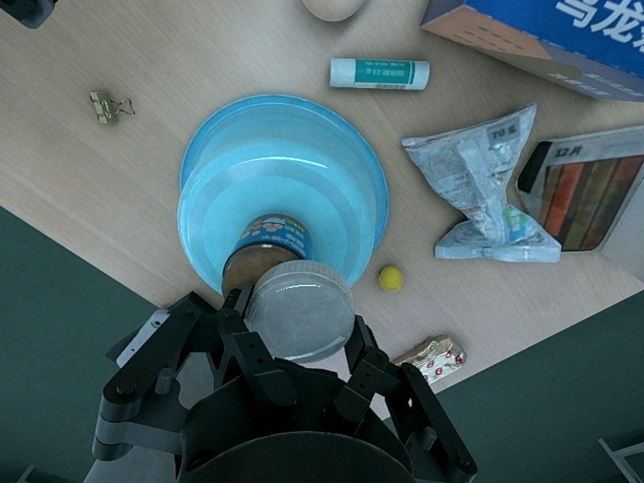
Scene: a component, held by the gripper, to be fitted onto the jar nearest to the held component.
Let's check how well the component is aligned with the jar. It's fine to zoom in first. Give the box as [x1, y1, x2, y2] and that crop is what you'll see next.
[180, 160, 420, 400]
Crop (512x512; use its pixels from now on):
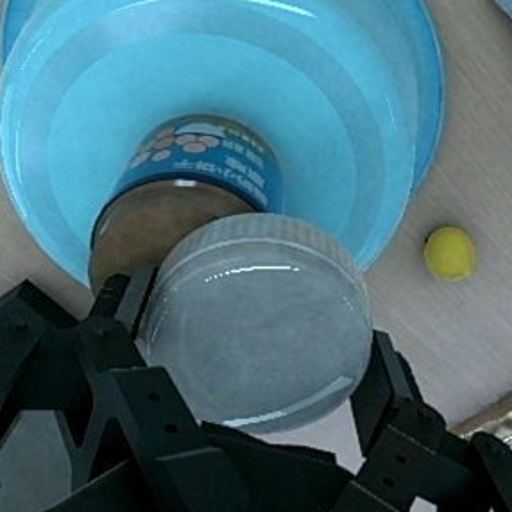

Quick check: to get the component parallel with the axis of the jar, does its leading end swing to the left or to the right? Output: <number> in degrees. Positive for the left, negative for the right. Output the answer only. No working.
0

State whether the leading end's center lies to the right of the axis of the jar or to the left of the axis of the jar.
right

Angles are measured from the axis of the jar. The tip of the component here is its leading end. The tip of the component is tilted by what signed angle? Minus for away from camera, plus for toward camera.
-5°

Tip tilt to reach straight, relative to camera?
5° toward the camera.

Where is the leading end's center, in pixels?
[261, 305]

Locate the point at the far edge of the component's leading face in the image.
[243, 385]

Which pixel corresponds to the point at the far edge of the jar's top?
[170, 348]

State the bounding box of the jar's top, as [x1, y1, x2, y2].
[88, 207, 270, 348]

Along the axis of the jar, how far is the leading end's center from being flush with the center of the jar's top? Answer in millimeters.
9 mm

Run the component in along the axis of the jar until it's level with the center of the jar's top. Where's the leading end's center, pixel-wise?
[262, 287]

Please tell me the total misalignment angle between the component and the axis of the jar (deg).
5°
